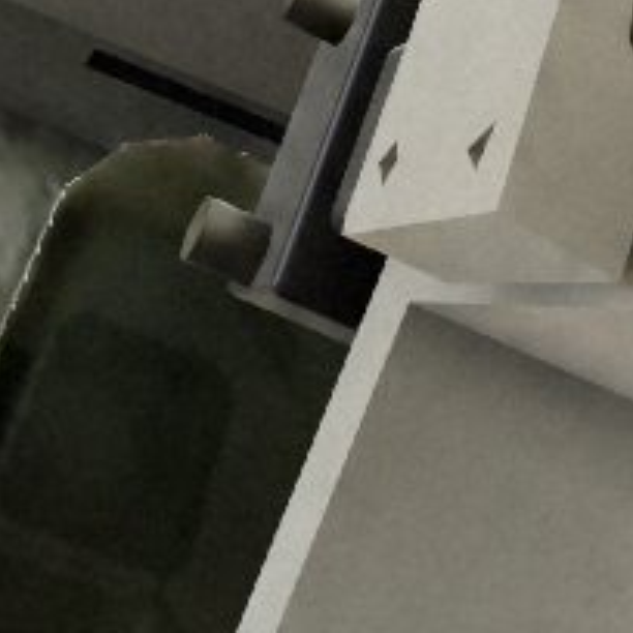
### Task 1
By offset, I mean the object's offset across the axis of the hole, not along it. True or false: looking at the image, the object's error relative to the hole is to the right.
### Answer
True
